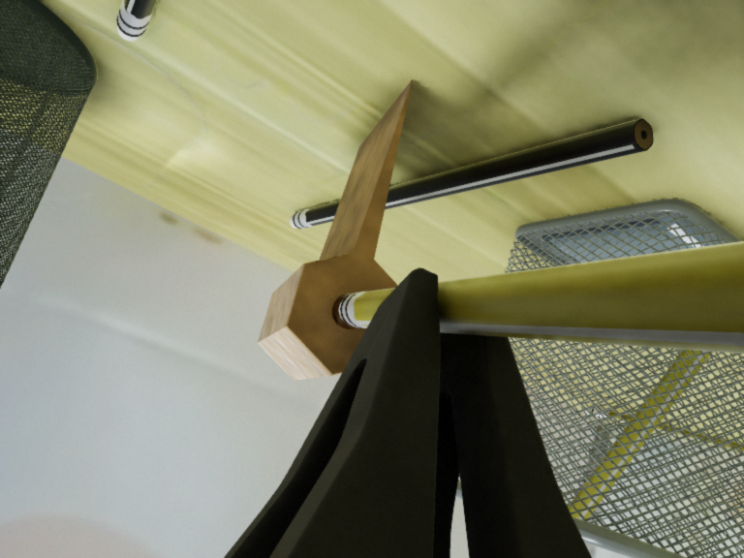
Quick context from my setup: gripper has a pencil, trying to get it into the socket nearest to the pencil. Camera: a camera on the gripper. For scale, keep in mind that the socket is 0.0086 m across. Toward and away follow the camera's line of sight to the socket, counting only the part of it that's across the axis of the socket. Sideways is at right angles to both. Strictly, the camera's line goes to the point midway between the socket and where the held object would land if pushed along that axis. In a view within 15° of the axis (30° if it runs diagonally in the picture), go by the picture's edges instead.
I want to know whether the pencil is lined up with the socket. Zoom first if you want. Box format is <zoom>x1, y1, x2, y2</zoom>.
<zoom>290, 270, 390, 370</zoom>
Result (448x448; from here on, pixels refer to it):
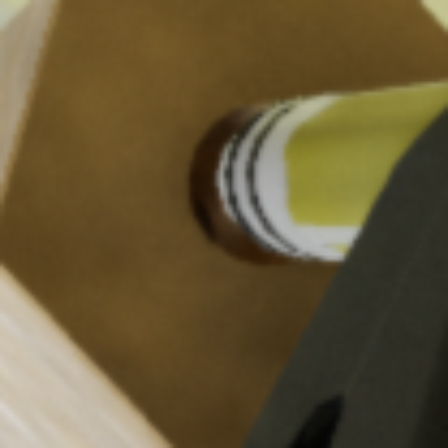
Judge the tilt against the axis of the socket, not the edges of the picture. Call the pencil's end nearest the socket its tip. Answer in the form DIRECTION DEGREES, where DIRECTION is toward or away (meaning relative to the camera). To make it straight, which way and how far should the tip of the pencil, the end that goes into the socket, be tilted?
toward 4
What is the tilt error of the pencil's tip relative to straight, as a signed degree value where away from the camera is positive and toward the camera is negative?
+4°
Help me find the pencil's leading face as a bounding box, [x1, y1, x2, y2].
[216, 116, 337, 241]
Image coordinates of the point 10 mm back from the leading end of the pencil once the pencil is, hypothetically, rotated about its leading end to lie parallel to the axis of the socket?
(328, 154)
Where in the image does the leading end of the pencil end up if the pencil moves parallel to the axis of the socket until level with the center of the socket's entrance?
(267, 183)
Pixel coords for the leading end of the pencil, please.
(277, 178)
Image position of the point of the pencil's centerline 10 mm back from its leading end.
(322, 177)
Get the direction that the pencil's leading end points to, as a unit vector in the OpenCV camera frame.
[-0.25, 0.05, 0.97]
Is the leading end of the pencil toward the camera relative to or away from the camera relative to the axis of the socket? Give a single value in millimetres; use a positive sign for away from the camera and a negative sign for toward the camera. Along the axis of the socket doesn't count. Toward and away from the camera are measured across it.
0
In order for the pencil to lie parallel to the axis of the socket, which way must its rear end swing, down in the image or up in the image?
Up
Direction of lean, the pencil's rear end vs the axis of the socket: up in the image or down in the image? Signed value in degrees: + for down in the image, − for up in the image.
5
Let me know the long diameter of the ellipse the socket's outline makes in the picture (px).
164
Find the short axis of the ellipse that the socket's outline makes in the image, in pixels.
155
